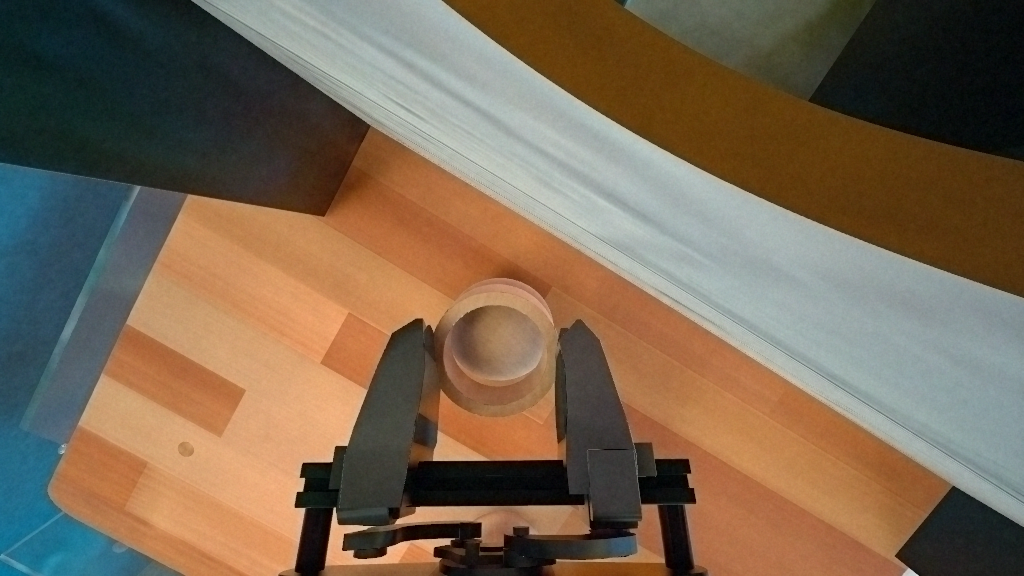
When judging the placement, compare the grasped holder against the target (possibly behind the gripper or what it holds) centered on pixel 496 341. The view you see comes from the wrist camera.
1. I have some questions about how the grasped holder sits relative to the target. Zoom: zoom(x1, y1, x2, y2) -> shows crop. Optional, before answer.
zoom(410, 270, 590, 450)
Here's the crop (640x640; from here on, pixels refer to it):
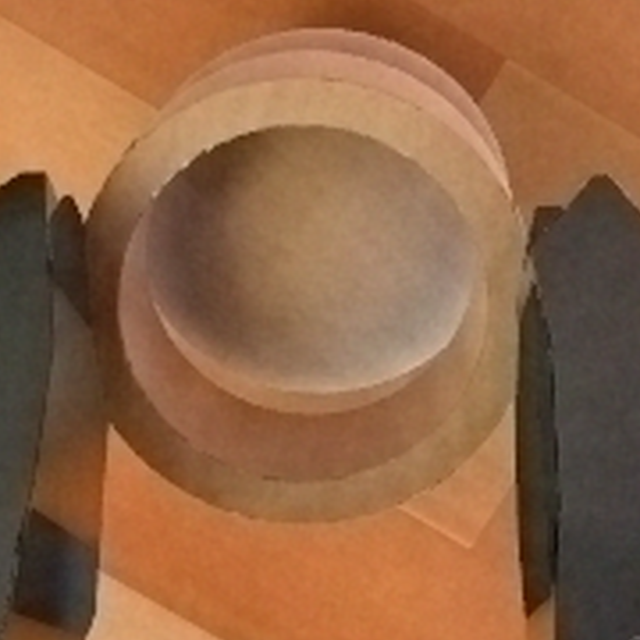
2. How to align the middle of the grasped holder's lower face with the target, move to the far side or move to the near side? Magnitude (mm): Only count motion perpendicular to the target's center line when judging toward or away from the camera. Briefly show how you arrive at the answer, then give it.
Leading end at (310, 256), target at (308, 255)
Gap along the axis ≈ 1.1 mm
Pushed straight on, it lands at (311, 253)
Its miss has a component of 2.4 px to the near side
Scale that way ≈ 9.84 px/mm
Offset = 2.4 / 9.84 = 0.2 mm
Final answer: 0.2 mm to the far side
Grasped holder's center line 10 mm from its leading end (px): (305, 287)
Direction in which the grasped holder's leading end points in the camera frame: [0.01, -0.15, 0.99]
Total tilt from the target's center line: 0°
